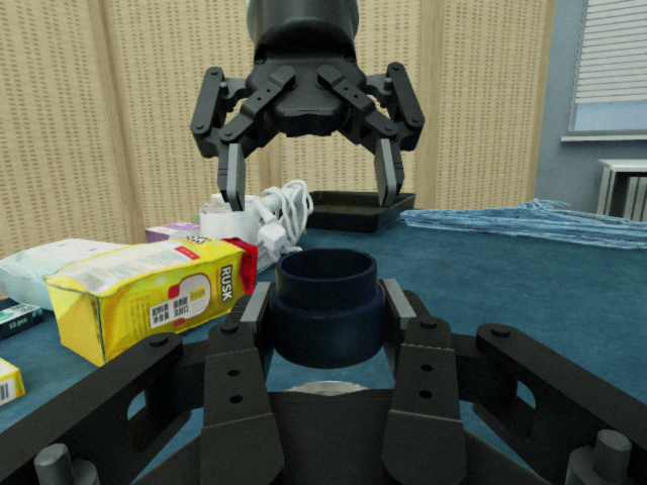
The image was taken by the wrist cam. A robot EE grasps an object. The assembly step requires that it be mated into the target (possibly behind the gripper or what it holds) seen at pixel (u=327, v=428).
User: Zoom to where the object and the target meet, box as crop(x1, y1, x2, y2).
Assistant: crop(130, 135, 480, 485)
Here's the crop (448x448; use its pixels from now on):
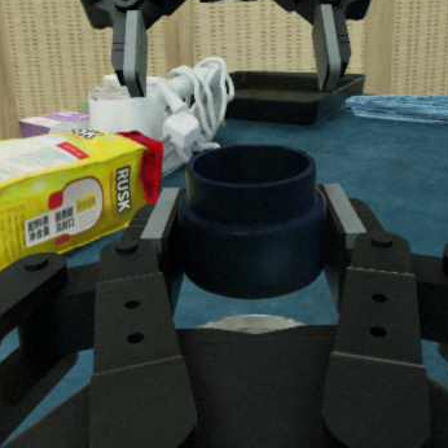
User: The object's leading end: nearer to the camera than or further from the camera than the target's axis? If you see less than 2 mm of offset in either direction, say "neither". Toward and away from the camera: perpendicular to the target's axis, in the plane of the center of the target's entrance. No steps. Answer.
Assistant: further
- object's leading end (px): (253, 262)
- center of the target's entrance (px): (252, 375)
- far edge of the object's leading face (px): (252, 229)
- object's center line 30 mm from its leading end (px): (250, 165)
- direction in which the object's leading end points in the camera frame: [0.03, 0.96, 0.28]
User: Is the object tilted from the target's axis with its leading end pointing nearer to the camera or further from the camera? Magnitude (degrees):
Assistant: further, 1°
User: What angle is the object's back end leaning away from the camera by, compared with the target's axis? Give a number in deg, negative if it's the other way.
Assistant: -1
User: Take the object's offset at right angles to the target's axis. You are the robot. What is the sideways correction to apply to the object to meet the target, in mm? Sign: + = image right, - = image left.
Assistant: -1 mm
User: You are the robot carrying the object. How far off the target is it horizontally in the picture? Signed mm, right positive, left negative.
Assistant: +1 mm
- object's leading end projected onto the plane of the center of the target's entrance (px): (255, 325)
